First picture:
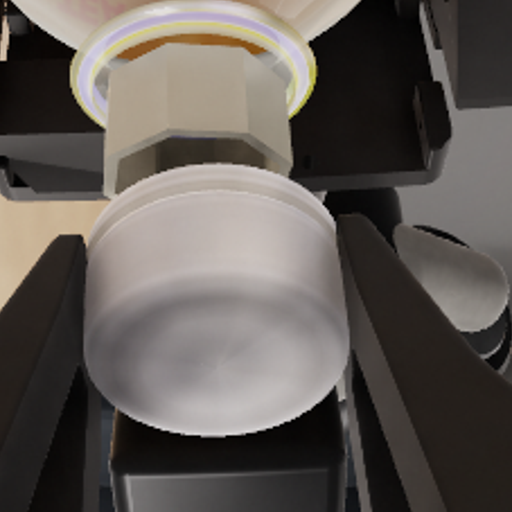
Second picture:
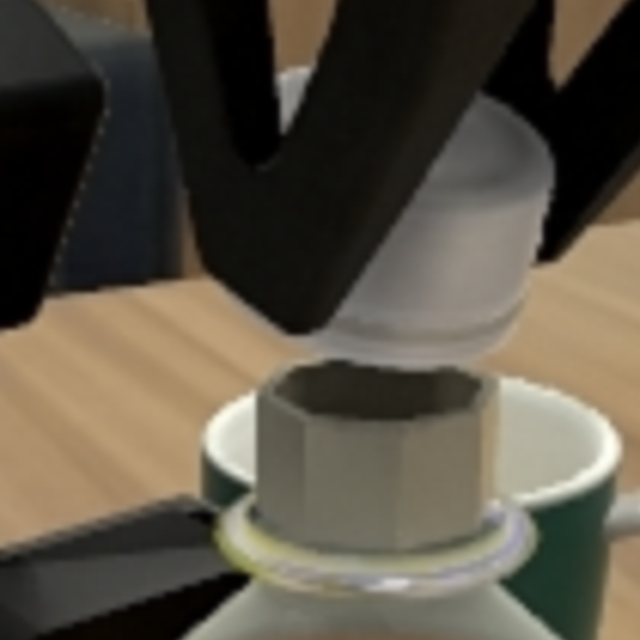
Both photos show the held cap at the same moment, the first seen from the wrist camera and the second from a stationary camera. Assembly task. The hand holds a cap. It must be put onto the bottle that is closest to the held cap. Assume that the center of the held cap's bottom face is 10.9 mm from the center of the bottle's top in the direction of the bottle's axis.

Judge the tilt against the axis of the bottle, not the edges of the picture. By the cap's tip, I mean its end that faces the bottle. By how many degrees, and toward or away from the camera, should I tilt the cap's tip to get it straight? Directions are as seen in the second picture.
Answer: 13.9 degrees, toward the camera.
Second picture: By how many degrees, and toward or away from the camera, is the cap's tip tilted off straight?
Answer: 13.9 degrees, away from the camera.
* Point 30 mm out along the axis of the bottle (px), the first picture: (202, 414)
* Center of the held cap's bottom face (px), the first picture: (213, 260)
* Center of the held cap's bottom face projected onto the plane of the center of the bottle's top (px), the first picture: (210, 180)
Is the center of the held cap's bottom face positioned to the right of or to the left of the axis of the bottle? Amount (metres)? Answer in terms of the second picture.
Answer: Left, 0.0014 m
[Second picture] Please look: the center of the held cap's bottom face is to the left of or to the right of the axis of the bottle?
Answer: Left
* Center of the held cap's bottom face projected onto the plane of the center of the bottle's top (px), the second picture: (363, 390)
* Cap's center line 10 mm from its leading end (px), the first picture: (216, 324)
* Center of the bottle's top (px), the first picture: (196, 180)
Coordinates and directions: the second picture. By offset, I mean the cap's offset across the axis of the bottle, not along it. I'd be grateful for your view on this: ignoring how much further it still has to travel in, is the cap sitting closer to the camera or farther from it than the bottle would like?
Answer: closer
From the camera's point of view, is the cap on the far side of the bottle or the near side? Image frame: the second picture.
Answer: The near side
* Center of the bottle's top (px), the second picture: (378, 387)
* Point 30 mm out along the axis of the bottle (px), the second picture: (383, 75)
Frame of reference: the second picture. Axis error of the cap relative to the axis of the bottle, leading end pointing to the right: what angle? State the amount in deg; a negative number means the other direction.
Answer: -12.1
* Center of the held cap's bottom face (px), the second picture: (365, 281)
